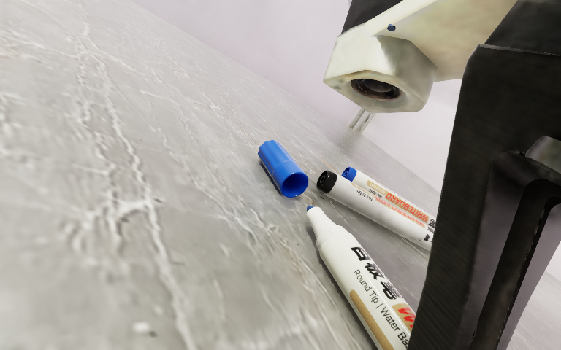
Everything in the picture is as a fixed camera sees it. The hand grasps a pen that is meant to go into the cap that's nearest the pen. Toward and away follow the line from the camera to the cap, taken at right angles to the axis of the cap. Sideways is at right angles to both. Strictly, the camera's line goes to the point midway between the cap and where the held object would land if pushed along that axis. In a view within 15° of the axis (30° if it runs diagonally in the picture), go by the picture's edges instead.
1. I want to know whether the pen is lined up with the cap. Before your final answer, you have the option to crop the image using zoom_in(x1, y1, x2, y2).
zoom_in(250, 150, 370, 270)
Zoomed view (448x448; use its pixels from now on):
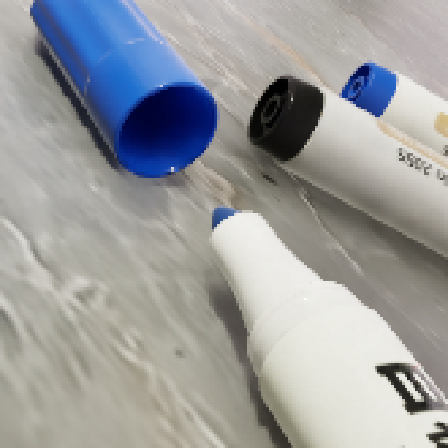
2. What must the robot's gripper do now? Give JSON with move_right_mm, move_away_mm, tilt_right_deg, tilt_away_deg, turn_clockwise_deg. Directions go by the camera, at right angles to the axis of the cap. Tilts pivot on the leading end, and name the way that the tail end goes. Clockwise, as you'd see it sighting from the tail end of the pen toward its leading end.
{"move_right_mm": 0.6, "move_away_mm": 1.7, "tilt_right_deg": 1, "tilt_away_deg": 1, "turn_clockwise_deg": 0}
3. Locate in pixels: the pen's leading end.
[217, 209]
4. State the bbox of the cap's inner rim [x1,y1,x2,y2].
[121, 88, 212, 172]
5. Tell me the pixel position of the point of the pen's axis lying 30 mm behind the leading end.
[356, 407]
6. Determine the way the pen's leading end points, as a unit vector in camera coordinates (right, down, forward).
[-0.35, -0.52, 0.78]
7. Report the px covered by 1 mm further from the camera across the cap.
6.0
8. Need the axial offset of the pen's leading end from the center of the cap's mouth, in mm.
16.9 mm
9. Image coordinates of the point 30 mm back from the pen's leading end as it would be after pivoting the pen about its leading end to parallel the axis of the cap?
[360, 407]
